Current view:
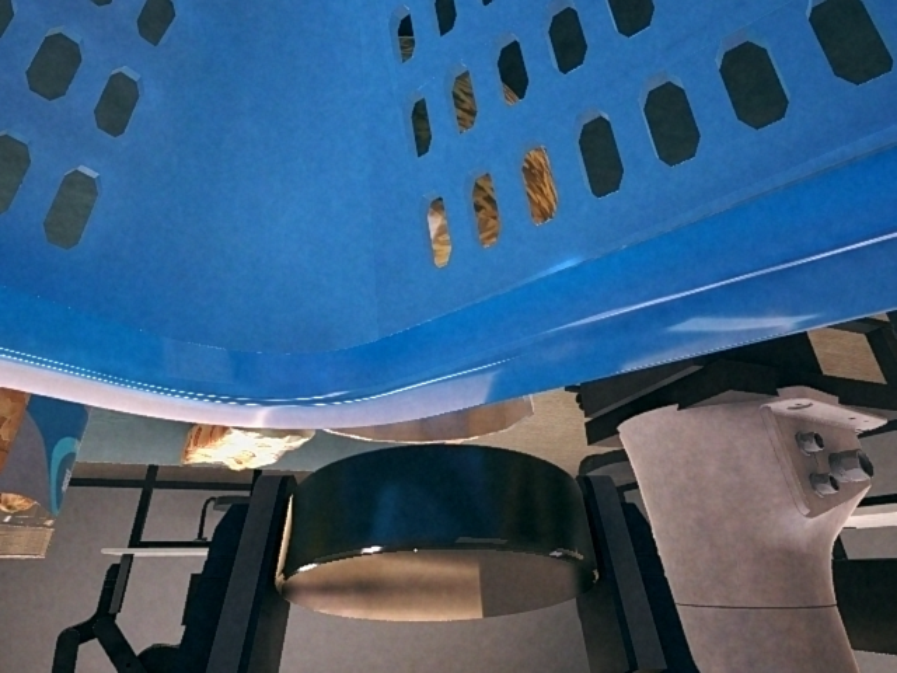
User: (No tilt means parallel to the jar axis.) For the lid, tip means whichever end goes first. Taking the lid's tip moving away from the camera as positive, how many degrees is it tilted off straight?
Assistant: 13.5°
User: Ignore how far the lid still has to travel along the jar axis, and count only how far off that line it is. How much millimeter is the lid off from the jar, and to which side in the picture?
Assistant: 4.6 mm to the right
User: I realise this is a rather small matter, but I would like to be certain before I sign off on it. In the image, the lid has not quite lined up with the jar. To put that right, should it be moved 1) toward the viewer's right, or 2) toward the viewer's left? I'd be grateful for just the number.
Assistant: 2
